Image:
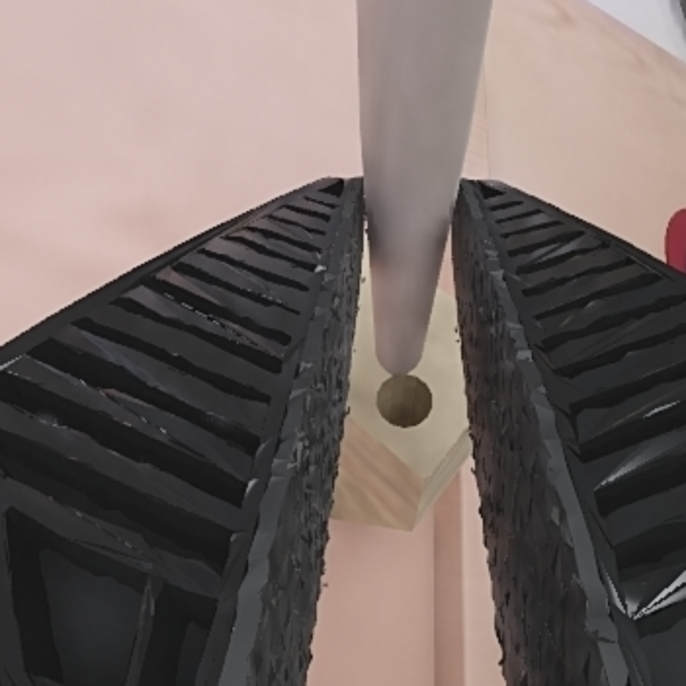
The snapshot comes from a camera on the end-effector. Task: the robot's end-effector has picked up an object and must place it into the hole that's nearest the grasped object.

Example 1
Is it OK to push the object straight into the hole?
Not yet. Move the object 0.20 cm to the right and 0.17 cm toward the viewer. Then slide it straight in.
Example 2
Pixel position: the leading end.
[398, 361]
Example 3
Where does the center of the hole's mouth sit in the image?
[404, 399]
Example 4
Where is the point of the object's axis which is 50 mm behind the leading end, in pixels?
[411, 178]
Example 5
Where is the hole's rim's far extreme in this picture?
[406, 373]
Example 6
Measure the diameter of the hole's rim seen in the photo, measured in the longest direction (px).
57 px
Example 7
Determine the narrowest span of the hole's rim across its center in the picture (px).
53 px
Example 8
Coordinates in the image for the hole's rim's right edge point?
[433, 403]
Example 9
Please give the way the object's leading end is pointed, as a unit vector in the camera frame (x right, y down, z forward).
[0.00, 0.60, 0.80]
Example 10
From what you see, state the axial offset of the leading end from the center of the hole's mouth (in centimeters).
1.37 cm
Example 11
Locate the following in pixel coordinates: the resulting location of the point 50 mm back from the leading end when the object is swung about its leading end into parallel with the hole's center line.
[413, 176]
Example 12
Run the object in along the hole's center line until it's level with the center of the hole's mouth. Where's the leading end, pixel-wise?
[395, 391]
